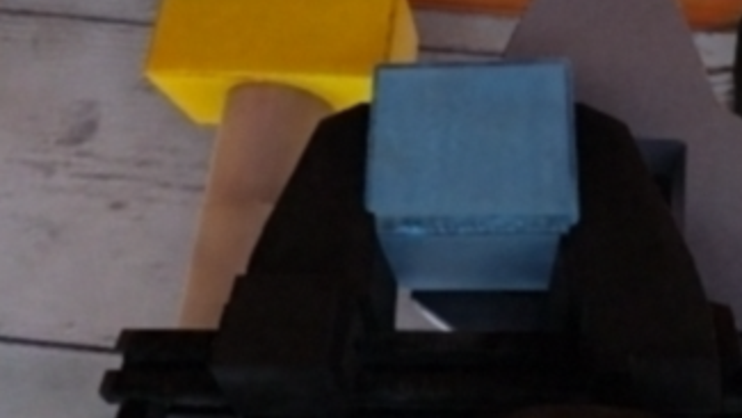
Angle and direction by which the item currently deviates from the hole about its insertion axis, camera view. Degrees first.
6° counterclockwise
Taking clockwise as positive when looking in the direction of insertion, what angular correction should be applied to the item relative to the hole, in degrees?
6°
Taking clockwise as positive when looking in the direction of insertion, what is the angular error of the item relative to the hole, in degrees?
-6°
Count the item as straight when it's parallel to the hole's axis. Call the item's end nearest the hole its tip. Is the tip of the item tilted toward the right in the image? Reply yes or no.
no
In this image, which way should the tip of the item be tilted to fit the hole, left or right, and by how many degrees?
Right, 5 degrees
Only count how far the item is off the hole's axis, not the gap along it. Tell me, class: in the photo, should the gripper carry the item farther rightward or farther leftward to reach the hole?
It should carry it farther rightward.
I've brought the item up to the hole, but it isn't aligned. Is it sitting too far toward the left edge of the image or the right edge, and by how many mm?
The left edge, 21.0 mm
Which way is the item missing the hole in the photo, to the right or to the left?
It's missing it to the left.
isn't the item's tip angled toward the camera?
yes
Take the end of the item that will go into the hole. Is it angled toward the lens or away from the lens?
Toward the lens
